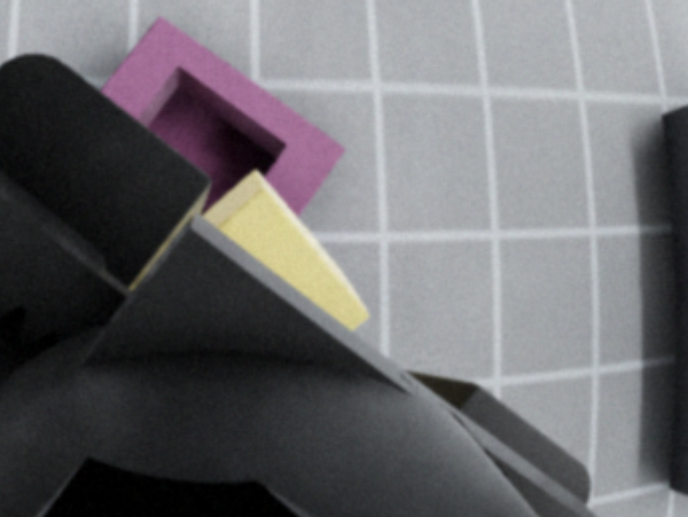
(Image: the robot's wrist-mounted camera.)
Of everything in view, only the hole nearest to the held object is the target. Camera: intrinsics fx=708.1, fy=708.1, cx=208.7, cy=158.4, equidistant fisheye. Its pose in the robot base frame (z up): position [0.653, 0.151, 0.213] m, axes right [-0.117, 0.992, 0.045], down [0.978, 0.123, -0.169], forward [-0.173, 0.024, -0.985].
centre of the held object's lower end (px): [246, 266]
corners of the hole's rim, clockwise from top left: [178, 65], [288, 144], [206, 257], [94, 174]
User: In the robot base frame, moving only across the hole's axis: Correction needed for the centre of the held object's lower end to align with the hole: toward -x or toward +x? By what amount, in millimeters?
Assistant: -x, 26.5 mm
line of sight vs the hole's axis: 10 deg
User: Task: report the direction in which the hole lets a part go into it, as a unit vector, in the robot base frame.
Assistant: [0.00, 0.00, -1.00]
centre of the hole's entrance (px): [191, 159]
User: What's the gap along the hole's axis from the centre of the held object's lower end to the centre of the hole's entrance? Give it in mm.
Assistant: Hard to tell from nearly end-on: probably 4 to 23 mm. A look from the side would help.
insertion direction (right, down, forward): [-0.04, 0.17, 0.98]
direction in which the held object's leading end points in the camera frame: [0.03, -0.12, 0.99]
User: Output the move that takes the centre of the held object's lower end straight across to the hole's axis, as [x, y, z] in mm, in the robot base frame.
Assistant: [-26.5, -16.5, 0.0]
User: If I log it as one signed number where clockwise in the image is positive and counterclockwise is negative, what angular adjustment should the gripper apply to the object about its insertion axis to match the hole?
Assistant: -13°
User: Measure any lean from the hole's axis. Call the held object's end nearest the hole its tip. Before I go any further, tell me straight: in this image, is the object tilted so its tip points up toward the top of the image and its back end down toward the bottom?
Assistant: Yes
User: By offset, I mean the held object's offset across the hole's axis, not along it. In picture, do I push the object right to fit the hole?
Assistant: No
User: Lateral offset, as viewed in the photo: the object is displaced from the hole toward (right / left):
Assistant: Right
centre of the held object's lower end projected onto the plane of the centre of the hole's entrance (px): [243, 267]
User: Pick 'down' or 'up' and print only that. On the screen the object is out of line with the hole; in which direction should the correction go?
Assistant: up
